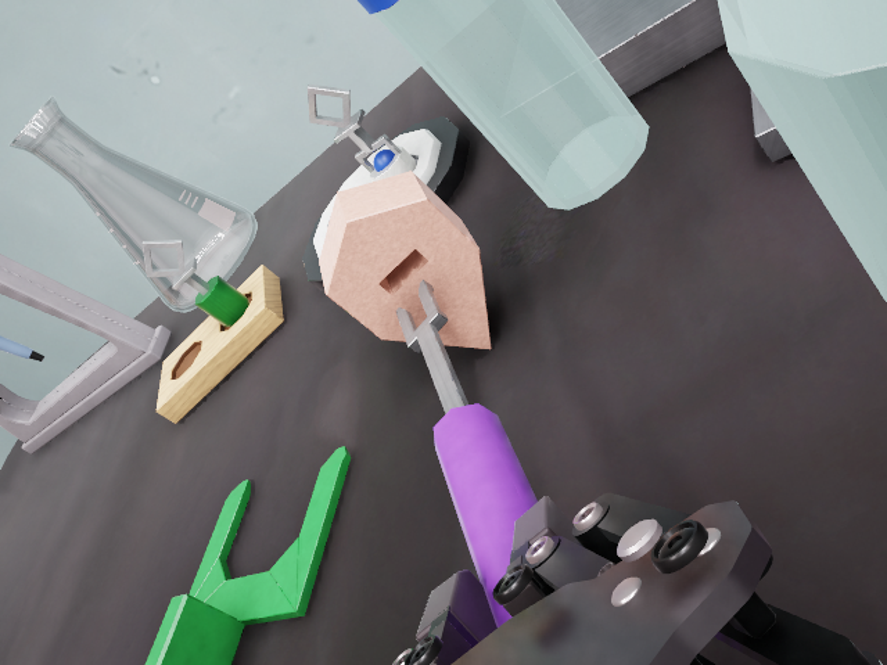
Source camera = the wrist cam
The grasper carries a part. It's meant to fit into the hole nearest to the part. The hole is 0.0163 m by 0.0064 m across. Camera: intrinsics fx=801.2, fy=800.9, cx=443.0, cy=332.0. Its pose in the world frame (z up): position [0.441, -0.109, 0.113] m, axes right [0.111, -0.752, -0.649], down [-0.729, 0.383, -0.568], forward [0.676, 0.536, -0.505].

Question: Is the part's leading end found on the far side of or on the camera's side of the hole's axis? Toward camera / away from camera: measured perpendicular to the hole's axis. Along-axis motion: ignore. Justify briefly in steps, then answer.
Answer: Leading end at (413, 298), hole at (403, 272)
Gap along the axis ≈ 2.9 mm
Pushed straight in, it lands at (412, 294)
Its miss has a component of 23.2 px away from the camera
Scale that way ≈ 2.77 px/mm
Offset = 23.2 / 2.77 = 8.4 mm
Answer: Far side
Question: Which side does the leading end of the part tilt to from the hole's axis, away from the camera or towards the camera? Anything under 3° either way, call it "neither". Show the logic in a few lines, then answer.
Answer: If it were straight, the part would be seen about 30° from end-on
It's seen about 30° from end-on
Its rear end leans 30 - 30 = 0°
Answer: neither
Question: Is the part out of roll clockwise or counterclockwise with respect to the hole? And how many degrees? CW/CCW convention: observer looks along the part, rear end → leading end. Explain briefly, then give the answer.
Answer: Across its leading end, its midline runs from (399, 314) to (427, 282)
Matched to the hole, that would run from (397, 313) to (429, 283)
So it's rolled about 7° counterclockwise
Answer: Counterclockwise, 7°
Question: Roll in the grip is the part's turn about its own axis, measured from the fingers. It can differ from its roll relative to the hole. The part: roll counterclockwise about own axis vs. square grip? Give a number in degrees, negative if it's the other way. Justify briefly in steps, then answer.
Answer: Across its leading end, its midline runs from (399, 314) to (427, 282)
Square in the fingers, that would run from (397, 313) to (429, 283)
So it's rolled about 7° counterclockwise
Answer: +7
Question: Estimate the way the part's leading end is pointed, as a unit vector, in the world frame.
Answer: [0.91, 0.42, 0.01]
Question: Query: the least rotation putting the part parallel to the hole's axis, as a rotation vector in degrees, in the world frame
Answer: [0, 0, 0]
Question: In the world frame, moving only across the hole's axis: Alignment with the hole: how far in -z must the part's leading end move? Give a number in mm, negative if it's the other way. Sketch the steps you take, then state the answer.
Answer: Move right ≈ 0.1 mm, along [0.39, -0.83, -0.40]
Move away from the camera ≈ -8.4 mm, along [-0.17, 0.36, -0.92]
z: 0.1 × -0.4 + -8.4 × -0.92 = 7.7 mm
Answer: -7.7
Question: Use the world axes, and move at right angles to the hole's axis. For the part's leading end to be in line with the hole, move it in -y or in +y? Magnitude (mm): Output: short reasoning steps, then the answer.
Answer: Move right ≈ 0.1 mm, along [0.39, -0.83, -0.40]
Move away from the camera ≈ -8.4 mm, along [-0.17, 0.36, -0.92]
y: 0.1 × -0.83 + -8.4 × 0.36 = -3.1 mm
Answer: -y, 3.1 mm
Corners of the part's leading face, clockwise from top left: (423, 278), (432, 285), (404, 317), (394, 311)
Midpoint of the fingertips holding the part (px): (518, 558)
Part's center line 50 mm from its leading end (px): (449, 387)
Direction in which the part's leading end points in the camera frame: [-0.22, -0.51, 0.83]
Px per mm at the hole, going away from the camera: 2.8
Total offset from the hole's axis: 8.4 mm
